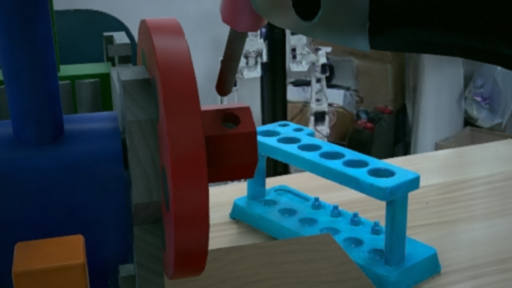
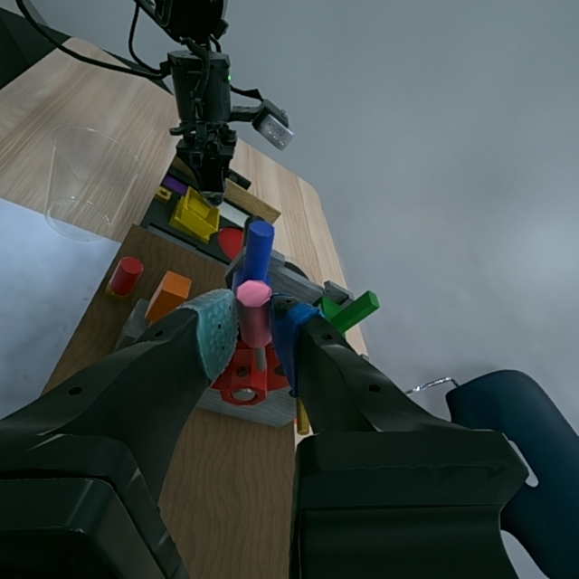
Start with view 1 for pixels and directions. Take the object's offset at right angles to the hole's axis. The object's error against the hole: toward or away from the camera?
Away
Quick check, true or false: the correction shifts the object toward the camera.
True
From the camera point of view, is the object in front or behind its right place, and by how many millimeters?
Behind, 9 mm
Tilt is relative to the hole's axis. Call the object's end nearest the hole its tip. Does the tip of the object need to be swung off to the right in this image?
Yes.
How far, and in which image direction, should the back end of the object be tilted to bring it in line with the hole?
4° to the left
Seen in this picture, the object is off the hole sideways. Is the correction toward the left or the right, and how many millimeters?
Toward the right, 4 mm
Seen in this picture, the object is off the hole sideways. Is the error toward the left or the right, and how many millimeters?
Toward the left, 4 mm
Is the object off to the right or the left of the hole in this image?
The left
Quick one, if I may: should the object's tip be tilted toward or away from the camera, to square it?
Away
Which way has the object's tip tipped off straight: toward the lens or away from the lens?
Toward the lens, by 3°.
